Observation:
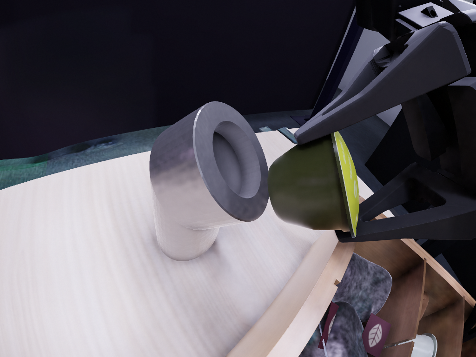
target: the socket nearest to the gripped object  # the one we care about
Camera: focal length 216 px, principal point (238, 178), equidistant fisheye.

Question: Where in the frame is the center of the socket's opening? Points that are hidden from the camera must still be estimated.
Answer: (239, 158)
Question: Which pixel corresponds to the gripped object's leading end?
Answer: (278, 192)
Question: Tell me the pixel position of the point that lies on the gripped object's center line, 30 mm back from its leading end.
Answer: (337, 180)
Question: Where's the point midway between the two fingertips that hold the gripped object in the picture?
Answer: (319, 191)
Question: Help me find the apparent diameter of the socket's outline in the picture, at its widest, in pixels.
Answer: 81 px
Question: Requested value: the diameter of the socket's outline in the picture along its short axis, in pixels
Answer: 41 px
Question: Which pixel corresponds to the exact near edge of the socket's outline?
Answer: (215, 161)
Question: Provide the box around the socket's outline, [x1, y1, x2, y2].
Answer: [212, 120, 260, 198]
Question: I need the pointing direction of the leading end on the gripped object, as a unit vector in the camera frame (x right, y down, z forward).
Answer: [-0.83, 0.20, 0.51]
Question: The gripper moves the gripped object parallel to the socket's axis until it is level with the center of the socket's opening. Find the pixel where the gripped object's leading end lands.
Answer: (248, 199)
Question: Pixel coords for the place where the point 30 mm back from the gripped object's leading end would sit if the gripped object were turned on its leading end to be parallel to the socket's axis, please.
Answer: (335, 176)
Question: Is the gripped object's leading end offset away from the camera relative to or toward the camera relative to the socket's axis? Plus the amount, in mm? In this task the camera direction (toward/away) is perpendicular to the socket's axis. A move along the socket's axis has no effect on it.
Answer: toward, 4.2 mm
